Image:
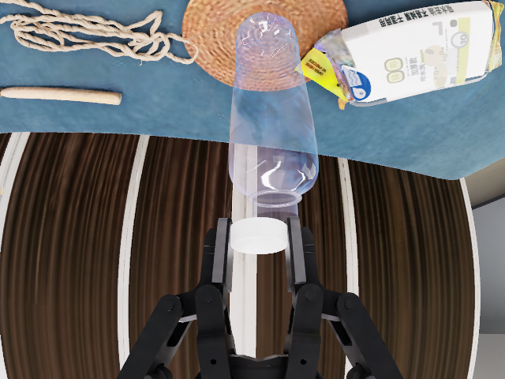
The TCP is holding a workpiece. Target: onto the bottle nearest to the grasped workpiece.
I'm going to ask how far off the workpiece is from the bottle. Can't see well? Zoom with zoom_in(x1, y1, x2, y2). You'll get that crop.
zoom_in(190, 160, 340, 310)
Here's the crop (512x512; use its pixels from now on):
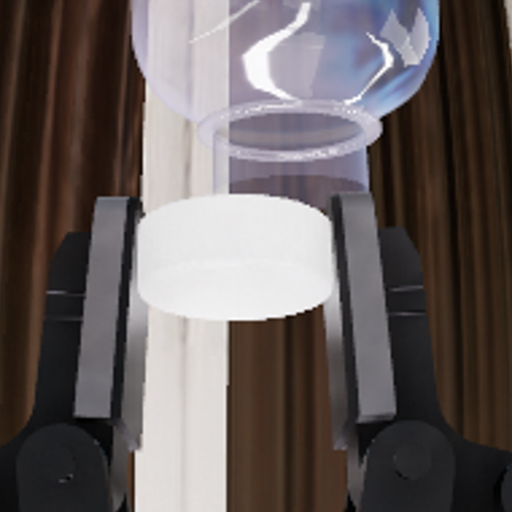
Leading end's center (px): [234, 232]
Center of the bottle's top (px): [289, 137]
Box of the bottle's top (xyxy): [196, 106, 381, 162]
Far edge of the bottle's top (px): [286, 162]
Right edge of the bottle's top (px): [381, 135]
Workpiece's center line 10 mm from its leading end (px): [235, 291]
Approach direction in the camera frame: [0.00, -0.94, 0.34]
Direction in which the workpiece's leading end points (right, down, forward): [0.00, -0.86, 0.51]
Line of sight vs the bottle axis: 73 degrees
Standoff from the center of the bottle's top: 15.7 mm
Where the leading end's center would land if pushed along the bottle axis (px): [234, 139]

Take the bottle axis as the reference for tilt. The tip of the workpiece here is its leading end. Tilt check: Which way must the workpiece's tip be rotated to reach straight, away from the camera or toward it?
The tip must be rotated 11° toward the camera.
